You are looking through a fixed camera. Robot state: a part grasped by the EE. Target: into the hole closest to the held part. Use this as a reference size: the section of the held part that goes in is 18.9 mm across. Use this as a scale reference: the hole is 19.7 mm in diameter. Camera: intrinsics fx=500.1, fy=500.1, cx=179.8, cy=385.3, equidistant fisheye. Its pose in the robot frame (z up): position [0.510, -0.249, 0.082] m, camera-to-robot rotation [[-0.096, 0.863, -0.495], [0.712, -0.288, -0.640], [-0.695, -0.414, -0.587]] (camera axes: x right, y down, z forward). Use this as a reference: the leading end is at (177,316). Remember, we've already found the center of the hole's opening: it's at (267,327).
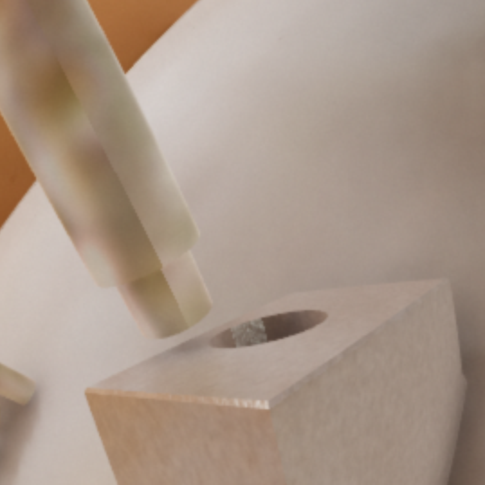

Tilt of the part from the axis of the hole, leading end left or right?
Right

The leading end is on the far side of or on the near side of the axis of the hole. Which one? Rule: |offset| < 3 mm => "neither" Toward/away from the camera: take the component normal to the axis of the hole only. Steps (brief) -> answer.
Leading end at (177,316), hole at (267,327)
Gap along the axis ≈ 4.6 mm
Pushed straight in, it lands at (184,341)
Its miss has a component of 8.0 px to the far side
Scale that way ≈ 1.17 px/mm
Offset = 8.0 / 1.17 = 6.8 mm
Answer: Far side

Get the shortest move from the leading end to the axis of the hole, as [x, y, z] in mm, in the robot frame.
[1.3, 15.2, -3.8]

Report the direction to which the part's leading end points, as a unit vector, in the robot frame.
[0.38, -0.25, -0.89]

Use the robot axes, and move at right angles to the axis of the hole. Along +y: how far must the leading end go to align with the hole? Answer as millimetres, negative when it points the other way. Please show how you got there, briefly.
Move right ≈ 14.1 mm, along [-0.26, 0.83, -0.50]
Move to the far side ≈ -6.9 mm, along [-0.73, -0.51, -0.47]
y: 14.1 × 0.83 + -6.9 × -0.51 = 15.2 mm
Answer: 15.2

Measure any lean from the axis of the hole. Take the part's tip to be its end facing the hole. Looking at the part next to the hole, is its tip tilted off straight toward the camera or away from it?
Its tip is tilted off away from the camera.

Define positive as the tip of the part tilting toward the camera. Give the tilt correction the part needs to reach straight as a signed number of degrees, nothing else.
16

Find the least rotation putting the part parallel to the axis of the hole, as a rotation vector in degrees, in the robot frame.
[-2, -17, 4]
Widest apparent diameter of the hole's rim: 123 px
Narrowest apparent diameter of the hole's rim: 25 px
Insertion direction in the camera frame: [0.28, 0.92, 0.27]
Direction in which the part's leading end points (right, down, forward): [0.41, 0.77, 0.50]
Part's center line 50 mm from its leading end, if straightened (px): (97,51)
